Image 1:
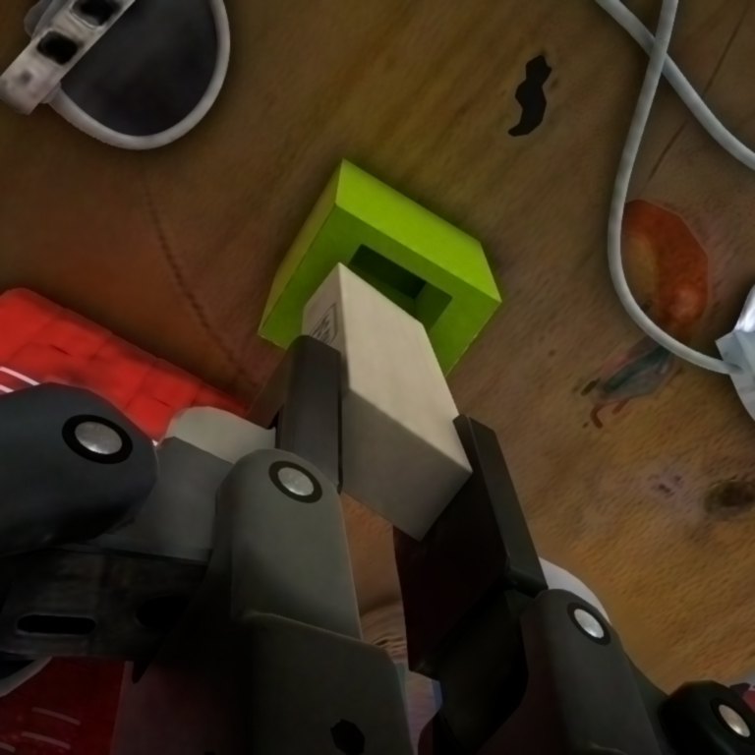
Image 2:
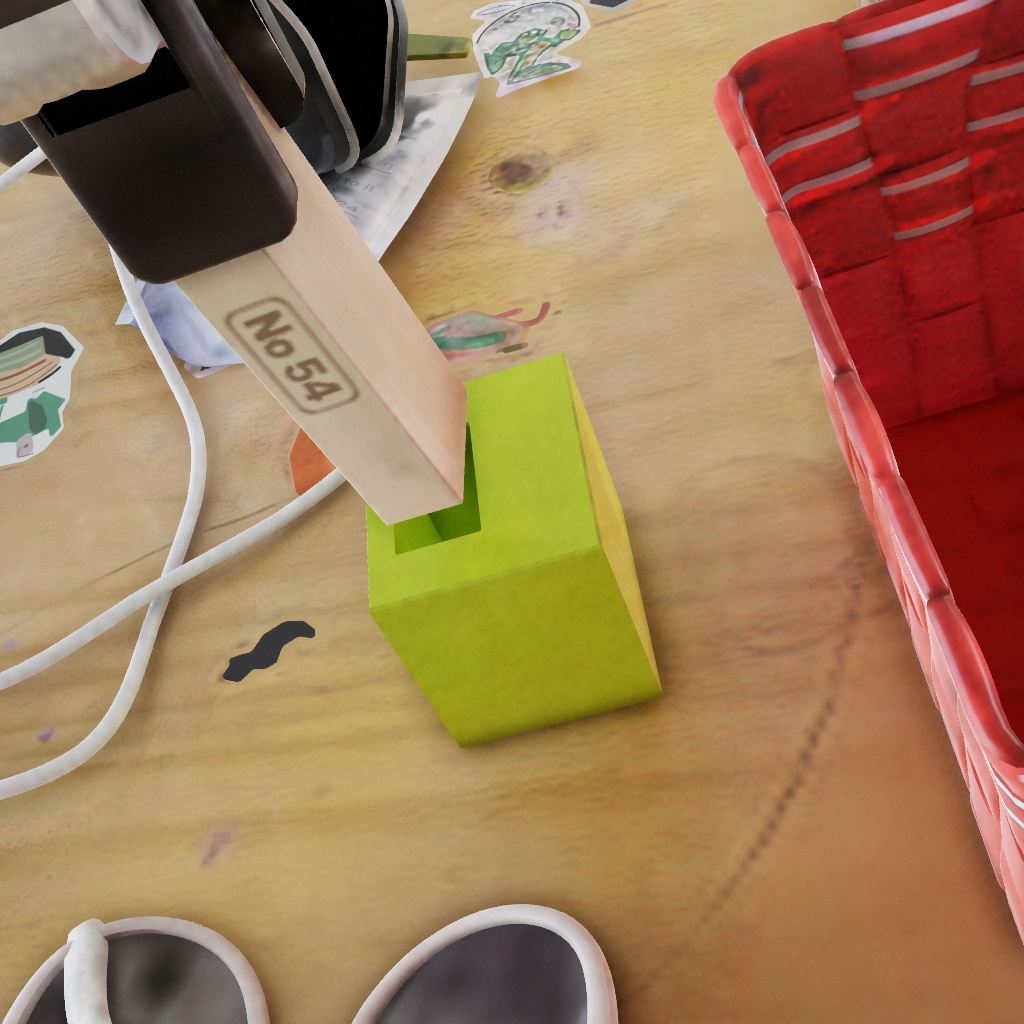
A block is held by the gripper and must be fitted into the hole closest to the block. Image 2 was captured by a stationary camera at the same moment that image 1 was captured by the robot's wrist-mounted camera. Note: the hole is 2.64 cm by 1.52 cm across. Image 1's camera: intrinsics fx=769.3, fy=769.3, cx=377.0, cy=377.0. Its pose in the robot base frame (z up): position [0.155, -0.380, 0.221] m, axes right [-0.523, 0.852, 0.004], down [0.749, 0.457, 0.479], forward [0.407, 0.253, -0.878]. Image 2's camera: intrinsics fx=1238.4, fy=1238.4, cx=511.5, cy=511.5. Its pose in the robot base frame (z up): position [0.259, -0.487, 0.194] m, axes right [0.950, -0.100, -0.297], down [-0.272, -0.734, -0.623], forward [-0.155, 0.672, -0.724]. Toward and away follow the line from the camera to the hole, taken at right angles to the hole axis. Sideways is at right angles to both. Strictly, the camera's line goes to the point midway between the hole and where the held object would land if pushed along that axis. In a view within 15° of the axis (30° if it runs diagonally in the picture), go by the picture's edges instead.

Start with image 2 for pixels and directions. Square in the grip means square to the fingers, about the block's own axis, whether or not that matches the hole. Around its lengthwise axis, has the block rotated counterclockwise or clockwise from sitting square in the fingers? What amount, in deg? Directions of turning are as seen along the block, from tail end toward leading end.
7.1 degrees clockwise
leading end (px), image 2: [428, 456]
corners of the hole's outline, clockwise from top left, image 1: [361, 243], [453, 297], [419, 344], [329, 294]

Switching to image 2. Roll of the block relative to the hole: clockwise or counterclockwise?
clockwise
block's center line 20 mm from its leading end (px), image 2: [366, 376]
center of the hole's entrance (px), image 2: [433, 485]

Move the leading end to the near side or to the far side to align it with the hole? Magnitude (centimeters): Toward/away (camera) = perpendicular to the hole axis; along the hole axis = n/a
0.64 cm to the far side

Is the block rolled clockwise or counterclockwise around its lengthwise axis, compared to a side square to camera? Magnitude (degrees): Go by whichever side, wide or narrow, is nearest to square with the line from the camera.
30.0 degrees clockwise
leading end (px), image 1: [363, 316]
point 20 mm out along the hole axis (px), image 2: [391, 406]

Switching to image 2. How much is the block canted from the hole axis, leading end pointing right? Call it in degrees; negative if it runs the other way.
+7.8

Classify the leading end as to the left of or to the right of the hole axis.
right

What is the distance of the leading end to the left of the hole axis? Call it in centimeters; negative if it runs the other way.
-0.16
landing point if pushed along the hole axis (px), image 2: [454, 504]
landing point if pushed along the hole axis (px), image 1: [364, 295]
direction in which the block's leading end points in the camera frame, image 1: [-0.07, -0.37, 0.93]
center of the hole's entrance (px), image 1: [391, 295]
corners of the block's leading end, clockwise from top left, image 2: [397, 412], [468, 389], [464, 504], [386, 527]
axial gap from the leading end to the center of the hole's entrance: 1.25 cm
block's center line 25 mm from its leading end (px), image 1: [370, 352]

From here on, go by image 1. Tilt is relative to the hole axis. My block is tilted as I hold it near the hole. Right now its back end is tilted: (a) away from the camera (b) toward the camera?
b
